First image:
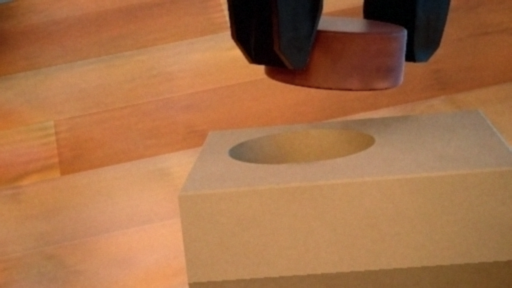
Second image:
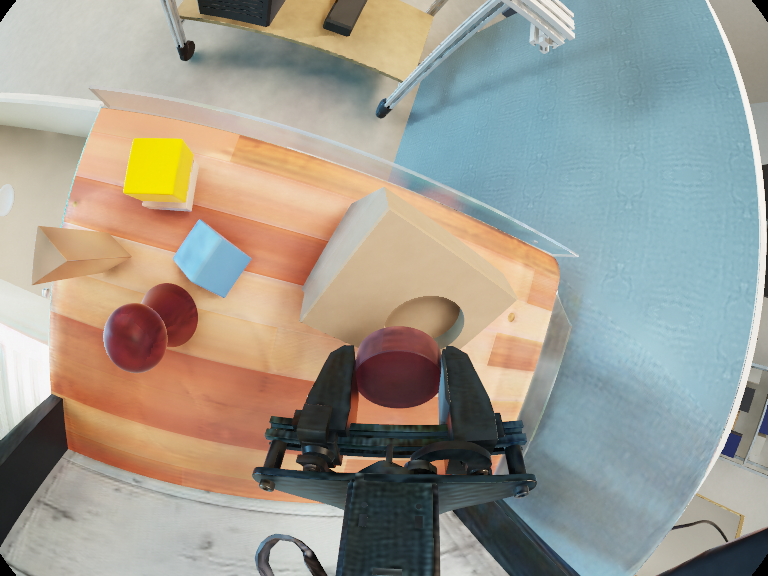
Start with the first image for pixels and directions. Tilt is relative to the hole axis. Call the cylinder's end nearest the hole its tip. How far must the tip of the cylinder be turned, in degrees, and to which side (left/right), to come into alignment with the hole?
9 degrees, right

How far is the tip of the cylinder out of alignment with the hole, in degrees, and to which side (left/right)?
9 degrees, left

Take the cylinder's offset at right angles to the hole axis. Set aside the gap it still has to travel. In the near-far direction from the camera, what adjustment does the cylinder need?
Move it nearer the camera.

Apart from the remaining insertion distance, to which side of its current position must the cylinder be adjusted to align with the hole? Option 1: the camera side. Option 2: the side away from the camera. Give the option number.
1

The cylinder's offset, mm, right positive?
10.8 mm

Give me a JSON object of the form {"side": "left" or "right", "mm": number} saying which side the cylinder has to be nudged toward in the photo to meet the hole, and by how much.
{"side": "left", "mm": 10.8}

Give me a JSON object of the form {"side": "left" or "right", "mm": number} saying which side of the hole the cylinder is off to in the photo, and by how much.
{"side": "right", "mm": 10.8}
